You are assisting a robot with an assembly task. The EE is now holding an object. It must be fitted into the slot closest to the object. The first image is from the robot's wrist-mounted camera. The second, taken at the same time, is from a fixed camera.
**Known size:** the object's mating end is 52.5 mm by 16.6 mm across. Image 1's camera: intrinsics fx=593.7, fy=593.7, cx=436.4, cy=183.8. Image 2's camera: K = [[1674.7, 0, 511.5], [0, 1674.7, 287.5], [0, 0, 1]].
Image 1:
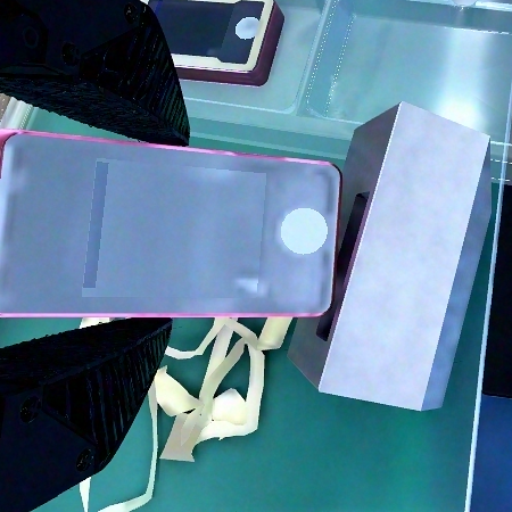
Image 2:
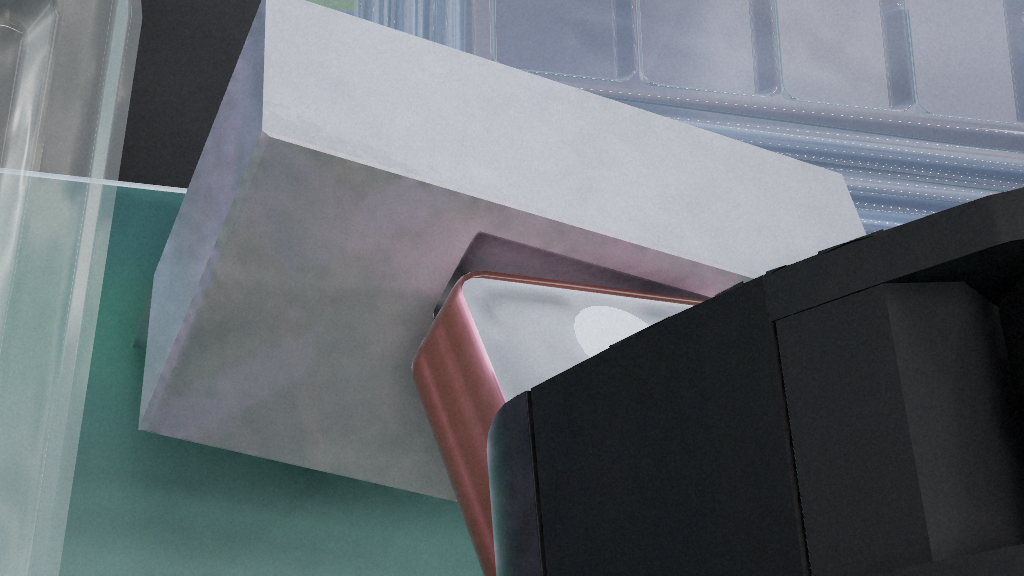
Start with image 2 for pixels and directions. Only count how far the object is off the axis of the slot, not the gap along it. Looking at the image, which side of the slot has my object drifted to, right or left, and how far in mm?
Left, 5.1 mm

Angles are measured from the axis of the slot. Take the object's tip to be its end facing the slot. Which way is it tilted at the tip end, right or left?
left

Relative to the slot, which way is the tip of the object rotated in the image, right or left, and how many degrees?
Left, 11 degrees

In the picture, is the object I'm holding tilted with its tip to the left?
Yes

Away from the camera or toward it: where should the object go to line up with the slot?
Away from it

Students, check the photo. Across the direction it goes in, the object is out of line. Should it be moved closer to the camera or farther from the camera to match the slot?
Farther

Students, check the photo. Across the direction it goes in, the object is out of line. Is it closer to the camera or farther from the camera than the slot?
Closer

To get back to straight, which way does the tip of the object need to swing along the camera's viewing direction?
Away from the camera
